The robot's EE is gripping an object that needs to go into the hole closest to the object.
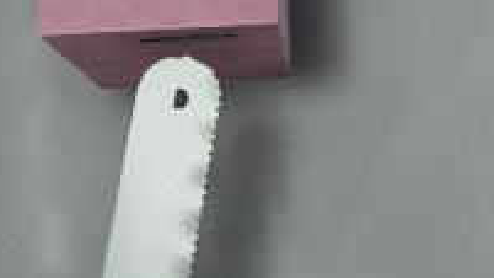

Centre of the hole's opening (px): (186, 37)
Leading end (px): (187, 56)
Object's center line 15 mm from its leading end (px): (167, 164)
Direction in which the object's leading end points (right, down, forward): [0.13, -0.97, 0.20]
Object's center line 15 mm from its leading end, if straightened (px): (187, 164)
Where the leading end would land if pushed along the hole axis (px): (187, 37)
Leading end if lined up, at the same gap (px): (186, 56)
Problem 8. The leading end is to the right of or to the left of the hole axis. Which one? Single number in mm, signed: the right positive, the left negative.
0
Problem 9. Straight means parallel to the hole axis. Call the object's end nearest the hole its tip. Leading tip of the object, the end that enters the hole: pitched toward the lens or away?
Toward the lens
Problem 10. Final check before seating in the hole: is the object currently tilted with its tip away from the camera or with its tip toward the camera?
It is tilted with its tip 8° toward the camera.
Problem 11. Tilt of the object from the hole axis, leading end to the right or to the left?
Right
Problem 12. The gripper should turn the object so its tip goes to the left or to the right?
So the tip goes to the left.
